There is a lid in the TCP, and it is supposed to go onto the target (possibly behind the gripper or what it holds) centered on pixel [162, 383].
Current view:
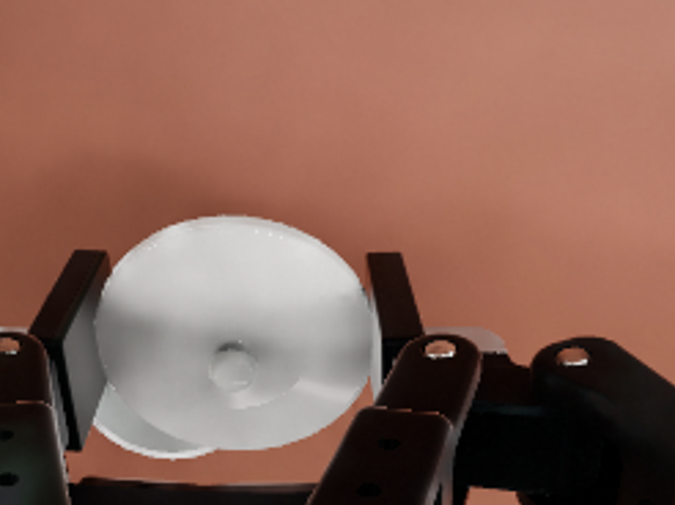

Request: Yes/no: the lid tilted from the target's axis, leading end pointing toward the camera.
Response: yes

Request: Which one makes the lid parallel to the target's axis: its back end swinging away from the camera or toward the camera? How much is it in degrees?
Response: toward, 8°

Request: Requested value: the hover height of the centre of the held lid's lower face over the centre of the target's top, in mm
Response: 29 mm

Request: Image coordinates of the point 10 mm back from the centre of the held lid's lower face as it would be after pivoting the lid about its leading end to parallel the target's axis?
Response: (232,360)

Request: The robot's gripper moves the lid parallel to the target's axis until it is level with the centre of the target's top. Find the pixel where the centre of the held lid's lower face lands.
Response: (242,277)

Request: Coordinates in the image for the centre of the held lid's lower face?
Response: (235,335)

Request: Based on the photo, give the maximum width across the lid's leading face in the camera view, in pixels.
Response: 277 px

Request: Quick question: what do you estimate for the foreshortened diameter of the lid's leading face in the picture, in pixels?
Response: 221 px

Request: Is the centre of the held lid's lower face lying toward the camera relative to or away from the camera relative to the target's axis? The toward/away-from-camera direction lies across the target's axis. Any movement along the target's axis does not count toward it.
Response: toward

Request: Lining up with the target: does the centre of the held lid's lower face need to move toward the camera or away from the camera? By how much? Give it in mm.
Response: away, 31 mm

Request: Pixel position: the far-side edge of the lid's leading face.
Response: (210,434)

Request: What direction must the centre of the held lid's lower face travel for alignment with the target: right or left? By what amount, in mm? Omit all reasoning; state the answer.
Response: left, 12 mm

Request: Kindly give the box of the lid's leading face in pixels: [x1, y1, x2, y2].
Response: [98, 213, 374, 437]
